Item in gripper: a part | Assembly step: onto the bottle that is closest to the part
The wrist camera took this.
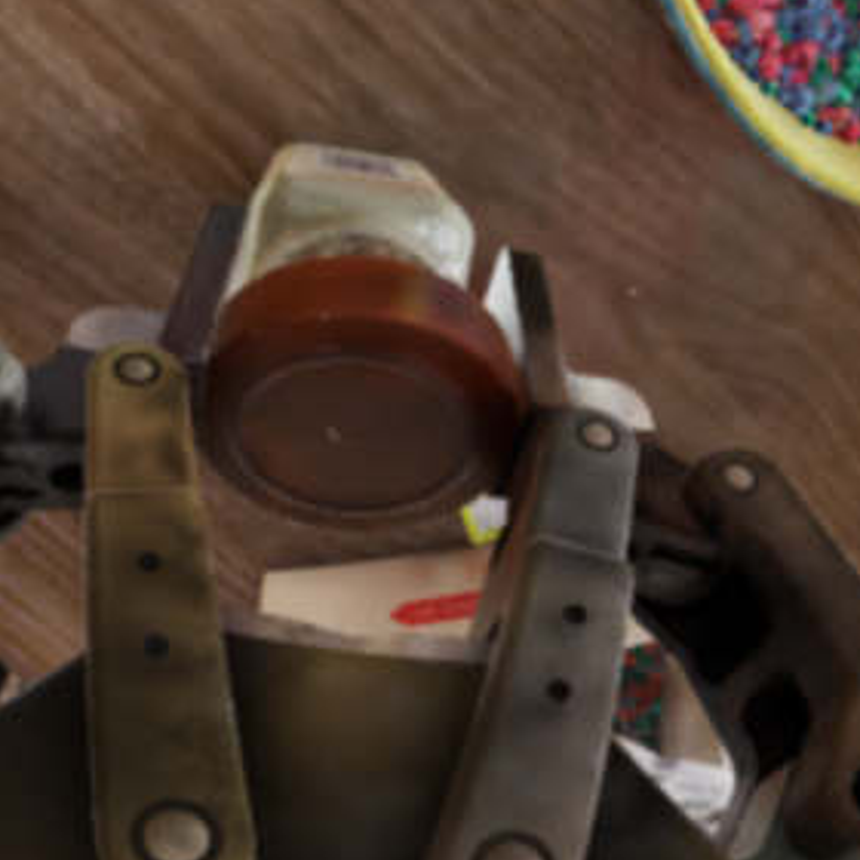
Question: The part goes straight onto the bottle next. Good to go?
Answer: Not yet. Swing the part's back end 7 deg to the right and 23 deg toward the viewer, pivoting on its leading end. Then guide it straight on.
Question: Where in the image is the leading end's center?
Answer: x=357, y=378
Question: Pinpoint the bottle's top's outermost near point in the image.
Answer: x=340, y=222
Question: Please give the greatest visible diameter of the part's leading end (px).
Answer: 310 px
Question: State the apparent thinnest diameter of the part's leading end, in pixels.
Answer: 220 px
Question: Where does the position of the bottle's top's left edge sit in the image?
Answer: x=235, y=346
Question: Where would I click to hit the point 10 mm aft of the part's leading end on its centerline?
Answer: x=354, y=428
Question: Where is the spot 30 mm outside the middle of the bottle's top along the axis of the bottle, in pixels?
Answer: x=359, y=402
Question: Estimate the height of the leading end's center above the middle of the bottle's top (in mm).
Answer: 19.2 mm
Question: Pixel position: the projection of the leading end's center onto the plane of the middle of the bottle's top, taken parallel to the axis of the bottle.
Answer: x=353, y=338
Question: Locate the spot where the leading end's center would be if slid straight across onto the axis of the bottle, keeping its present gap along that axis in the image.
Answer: x=356, y=375
